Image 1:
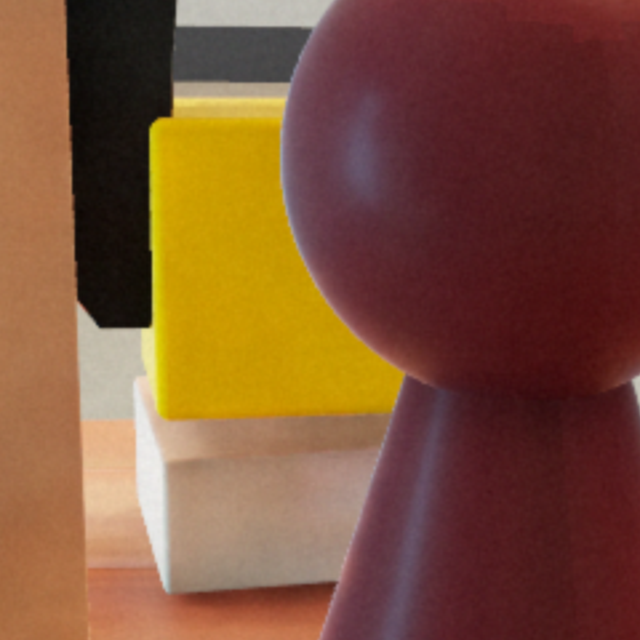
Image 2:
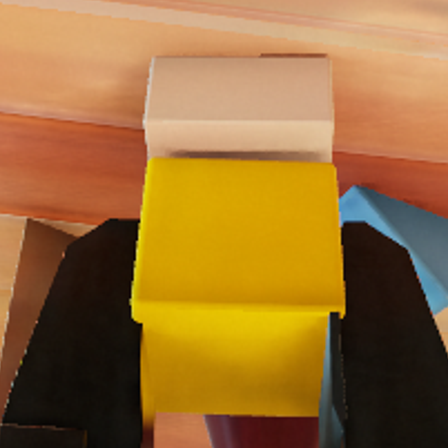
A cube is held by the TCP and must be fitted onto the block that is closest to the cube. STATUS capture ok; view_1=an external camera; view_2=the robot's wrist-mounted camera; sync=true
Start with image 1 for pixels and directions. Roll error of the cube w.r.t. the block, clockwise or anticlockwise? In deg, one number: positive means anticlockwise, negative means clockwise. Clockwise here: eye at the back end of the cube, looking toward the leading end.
-3

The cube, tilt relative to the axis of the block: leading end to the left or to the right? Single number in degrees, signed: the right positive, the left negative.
0

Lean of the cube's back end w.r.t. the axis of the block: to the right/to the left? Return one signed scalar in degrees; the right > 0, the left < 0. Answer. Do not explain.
0

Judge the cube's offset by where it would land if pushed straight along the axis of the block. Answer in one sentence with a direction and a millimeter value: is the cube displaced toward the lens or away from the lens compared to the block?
It is displaced 4.9 mm toward the lens.

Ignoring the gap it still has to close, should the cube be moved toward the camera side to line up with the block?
No

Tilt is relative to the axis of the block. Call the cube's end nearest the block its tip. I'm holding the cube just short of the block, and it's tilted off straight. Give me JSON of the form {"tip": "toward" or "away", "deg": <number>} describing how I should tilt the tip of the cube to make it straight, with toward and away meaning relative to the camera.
{"tip": "away", "deg": 6}

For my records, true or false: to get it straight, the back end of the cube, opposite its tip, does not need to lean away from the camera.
True

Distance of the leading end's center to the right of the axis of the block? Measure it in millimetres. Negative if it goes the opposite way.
0.7

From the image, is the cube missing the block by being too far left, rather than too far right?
No

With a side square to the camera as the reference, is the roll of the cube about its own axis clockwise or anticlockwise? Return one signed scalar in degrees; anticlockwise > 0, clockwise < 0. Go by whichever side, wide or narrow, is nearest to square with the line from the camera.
7

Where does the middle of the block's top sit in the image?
[283, 407]

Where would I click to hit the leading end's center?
[290, 388]

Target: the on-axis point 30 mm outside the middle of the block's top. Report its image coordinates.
[281, 120]

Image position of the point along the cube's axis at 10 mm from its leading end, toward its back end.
[289, 291]

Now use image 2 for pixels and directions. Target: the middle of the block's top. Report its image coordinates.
[240, 182]

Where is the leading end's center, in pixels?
[239, 218]

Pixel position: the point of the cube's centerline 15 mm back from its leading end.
[238, 293]

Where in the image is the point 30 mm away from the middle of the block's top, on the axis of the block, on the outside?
[234, 350]

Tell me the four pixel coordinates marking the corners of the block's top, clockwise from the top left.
[141, 121], [335, 122], [326, 234], [158, 232]

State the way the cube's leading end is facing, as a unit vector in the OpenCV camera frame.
[0.00, -0.66, 0.75]

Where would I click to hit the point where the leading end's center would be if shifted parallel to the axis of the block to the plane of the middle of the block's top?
[240, 200]

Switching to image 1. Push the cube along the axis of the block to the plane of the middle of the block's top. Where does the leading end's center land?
[290, 422]

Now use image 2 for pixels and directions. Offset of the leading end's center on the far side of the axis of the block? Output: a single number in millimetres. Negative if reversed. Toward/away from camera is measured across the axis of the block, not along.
4.9
